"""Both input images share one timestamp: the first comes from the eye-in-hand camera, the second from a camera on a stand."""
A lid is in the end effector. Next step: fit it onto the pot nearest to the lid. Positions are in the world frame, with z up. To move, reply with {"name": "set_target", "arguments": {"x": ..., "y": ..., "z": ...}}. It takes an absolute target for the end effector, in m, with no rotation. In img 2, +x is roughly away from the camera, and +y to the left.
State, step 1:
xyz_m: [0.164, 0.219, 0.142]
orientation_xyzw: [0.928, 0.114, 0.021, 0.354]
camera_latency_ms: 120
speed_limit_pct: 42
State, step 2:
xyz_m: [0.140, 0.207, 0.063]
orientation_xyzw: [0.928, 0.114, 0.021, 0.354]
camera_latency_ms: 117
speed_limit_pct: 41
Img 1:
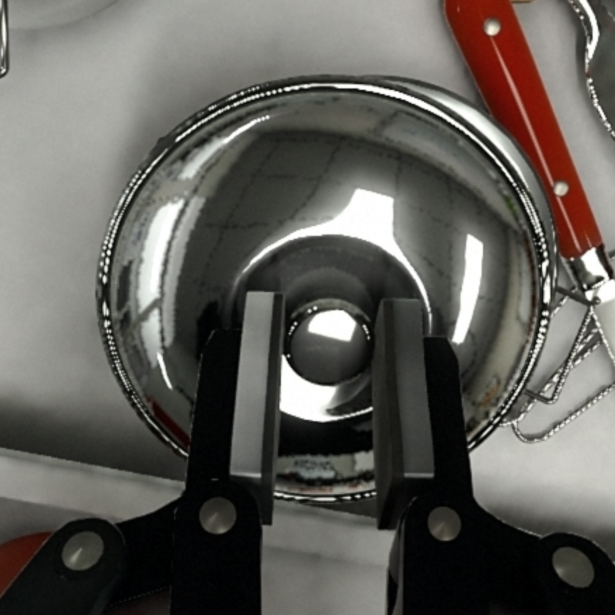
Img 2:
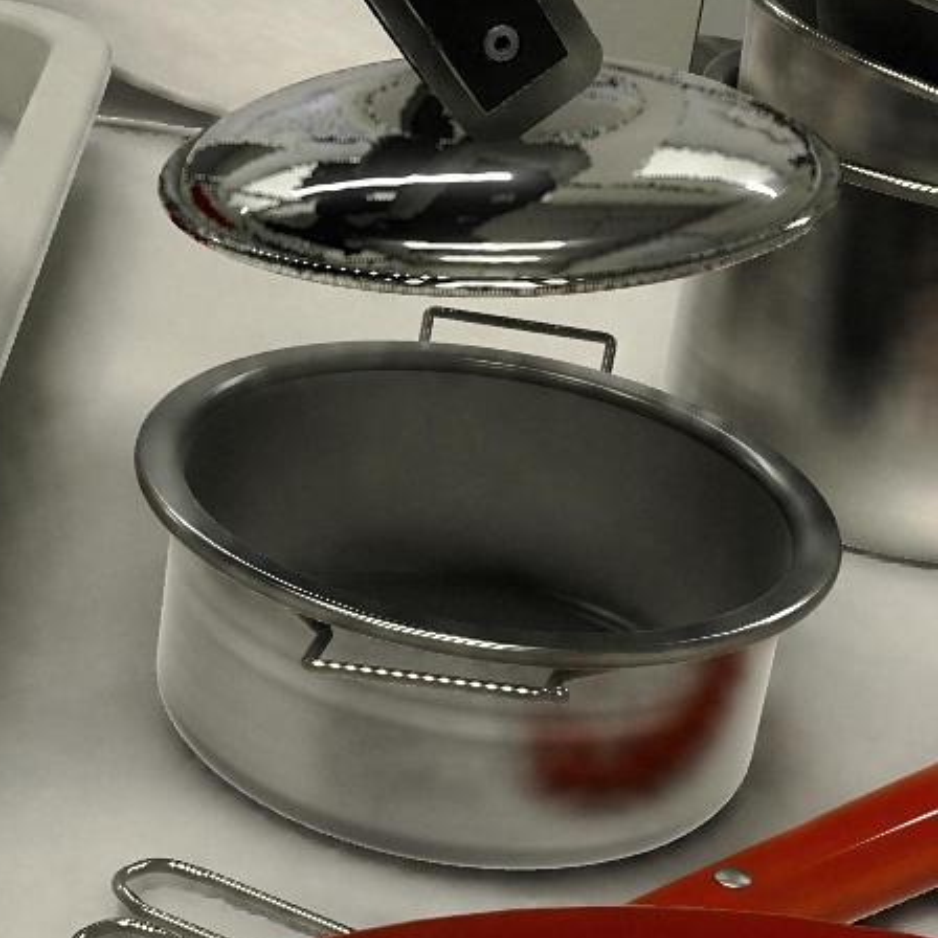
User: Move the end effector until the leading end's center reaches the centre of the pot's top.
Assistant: {"name": "set_target", "arguments": {"x": 0.126, "y": 0.202, "z": 0.024}}

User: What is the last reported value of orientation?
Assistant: [0.928, 0.114, 0.021, 0.354]

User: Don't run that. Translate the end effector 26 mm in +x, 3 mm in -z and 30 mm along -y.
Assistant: {"name": "set_target", "arguments": {"x": 0.166, "y": 0.177, "z": 0.060}}
